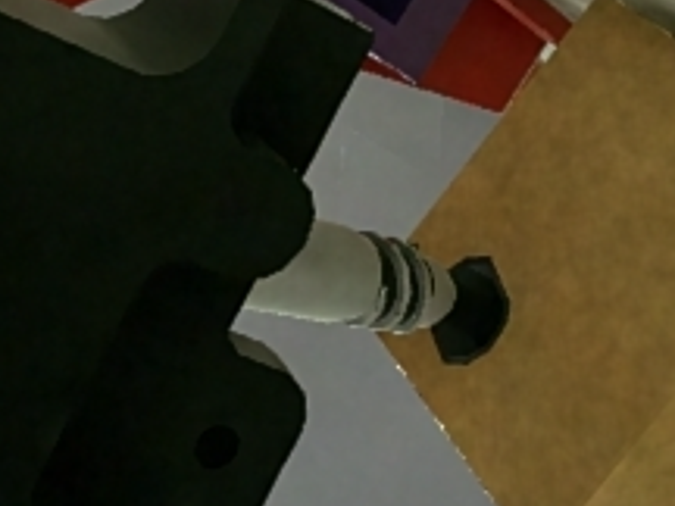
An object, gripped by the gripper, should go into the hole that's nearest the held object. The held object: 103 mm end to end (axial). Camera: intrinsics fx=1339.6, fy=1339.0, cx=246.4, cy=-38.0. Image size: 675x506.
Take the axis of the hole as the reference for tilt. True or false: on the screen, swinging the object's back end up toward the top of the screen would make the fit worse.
False
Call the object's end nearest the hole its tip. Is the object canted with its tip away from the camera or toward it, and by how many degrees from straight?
Tip away from the camera, 9°
